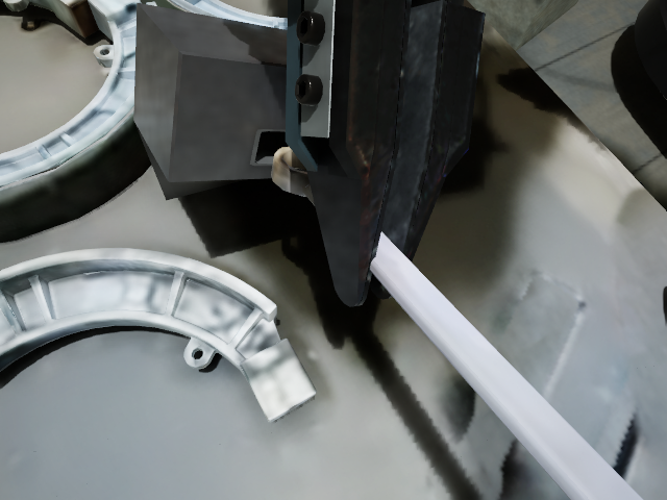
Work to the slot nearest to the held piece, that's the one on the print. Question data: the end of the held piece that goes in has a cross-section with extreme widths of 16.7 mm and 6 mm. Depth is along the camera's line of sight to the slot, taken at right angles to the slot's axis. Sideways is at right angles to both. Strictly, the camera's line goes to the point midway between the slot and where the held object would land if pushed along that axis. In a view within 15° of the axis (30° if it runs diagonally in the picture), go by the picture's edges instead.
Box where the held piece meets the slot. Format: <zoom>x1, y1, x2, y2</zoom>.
<zoom>260, 90, 510, 340</zoom>
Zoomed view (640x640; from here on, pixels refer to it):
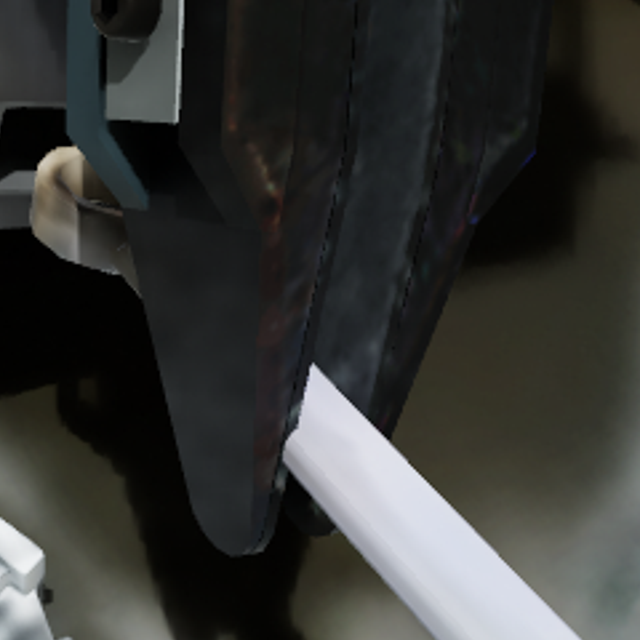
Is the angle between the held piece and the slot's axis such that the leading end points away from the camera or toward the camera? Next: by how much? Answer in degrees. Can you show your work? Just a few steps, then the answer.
Leading end at (77, 167)
50 mm back along its center line: (358, 474)
If it were straight, that would be at (364, 477)
The difference has a component of 5.8 px toward the camera
At about 5.88 px/mm, that's 5.8 / 5.88 = 1.0 mm
Its rear end leans asin(1.0 / 50) = 1° that way, so its leading end points away from the camera
=> 1° away
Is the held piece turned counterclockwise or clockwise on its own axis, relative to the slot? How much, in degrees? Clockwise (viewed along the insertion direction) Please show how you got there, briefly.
Across its leading end, its midline runs from (73, 192) to (82, 142)
Matched to the slot, that would run from (71, 192) to (84, 142)
So it's rolled about 3° counterclockwise
=> 3° counterclockwise
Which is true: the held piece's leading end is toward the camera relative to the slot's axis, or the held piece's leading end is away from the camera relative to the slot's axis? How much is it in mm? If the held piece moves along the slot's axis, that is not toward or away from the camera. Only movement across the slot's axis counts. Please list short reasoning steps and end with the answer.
Leading end at (77, 167), slot at (81, 150)
Gap along the axis ≈ 0.3 mm
Pushed straight in, it lands at (76, 166)
Its miss has a component of 7.7 px away from the camera
Scale that way ≈ 7.3 px/mm
Offset = 7.7 / 7.3 = 1.1 mm
=> 1.1 mm away
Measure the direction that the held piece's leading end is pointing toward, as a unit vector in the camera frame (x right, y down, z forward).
[-0.51, -0.62, 0.60]
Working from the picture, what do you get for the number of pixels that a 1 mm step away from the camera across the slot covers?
7.4
